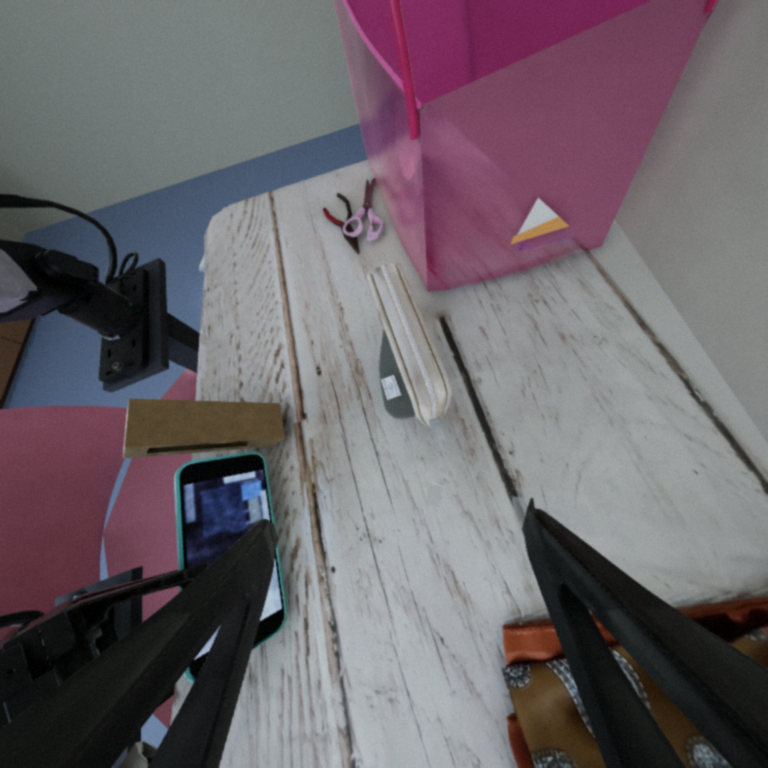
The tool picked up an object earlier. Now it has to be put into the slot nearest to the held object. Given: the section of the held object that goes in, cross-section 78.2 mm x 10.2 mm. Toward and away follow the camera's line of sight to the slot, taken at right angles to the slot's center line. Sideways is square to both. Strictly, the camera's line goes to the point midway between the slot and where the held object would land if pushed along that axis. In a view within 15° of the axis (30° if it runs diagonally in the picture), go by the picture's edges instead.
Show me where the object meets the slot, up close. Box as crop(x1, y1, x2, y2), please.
crop(90, 390, 320, 620)
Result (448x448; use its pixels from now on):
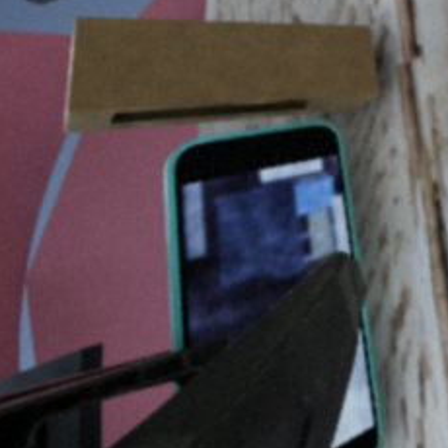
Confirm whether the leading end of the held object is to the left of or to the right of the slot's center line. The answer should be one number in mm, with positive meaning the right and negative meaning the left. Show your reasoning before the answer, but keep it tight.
Leading end at (259, 130), slot at (222, 110)
Gap along the axis ≈ 11.0 mm
Pushed straight in, it lands at (258, 109)
Its miss has a component of 36.2 px to the right
Scale that way ≈ 2.35 px/mm
Offset = 36.2 / 2.35 = 15.4 mm
Final answer: 15.4
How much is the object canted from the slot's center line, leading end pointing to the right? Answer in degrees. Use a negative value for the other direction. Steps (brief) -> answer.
Leading end at (259, 130)
50 mm back along its center line: (269, 233)
If it were straight, that would be at (264, 234)
The difference has a component of 5.2 px to the right
At about 2.47 px/mm, that's 5.2 / 2.47 = 2.1 mm
Its back end leans asin(2.1 / 50) = 2° that way, so its leading end points to the left
Final answer: -2
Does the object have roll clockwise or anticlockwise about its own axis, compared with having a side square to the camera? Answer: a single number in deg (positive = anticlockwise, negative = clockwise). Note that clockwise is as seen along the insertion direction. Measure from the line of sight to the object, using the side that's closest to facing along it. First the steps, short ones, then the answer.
Across its leading end, its midline runs from (182, 141) to (324, 120)
Square to the camera, that would run from (182, 144) to (327, 117)
So it's rolled about 16° clockwise
Final answer: -16
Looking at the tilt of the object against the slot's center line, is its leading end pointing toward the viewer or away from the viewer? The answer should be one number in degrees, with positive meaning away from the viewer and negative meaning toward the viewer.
-5
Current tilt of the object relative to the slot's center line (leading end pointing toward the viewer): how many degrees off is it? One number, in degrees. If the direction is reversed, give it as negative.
5
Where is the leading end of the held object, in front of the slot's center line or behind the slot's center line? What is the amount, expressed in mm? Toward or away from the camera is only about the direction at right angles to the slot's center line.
Hard to tell from this view: probably between 2.0 mm in front and 12.0 mm behind. A closer look or another angle would help.
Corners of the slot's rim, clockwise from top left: (114, 113), (315, 100), (306, 108), (110, 123)
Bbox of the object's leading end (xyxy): [180, 118, 327, 143]
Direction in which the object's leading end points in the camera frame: [-0.27, -0.92, 0.29]
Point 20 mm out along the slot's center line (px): (223, 151)
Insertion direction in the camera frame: [-0.27, -0.88, 0.38]
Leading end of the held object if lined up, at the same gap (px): (223, 132)
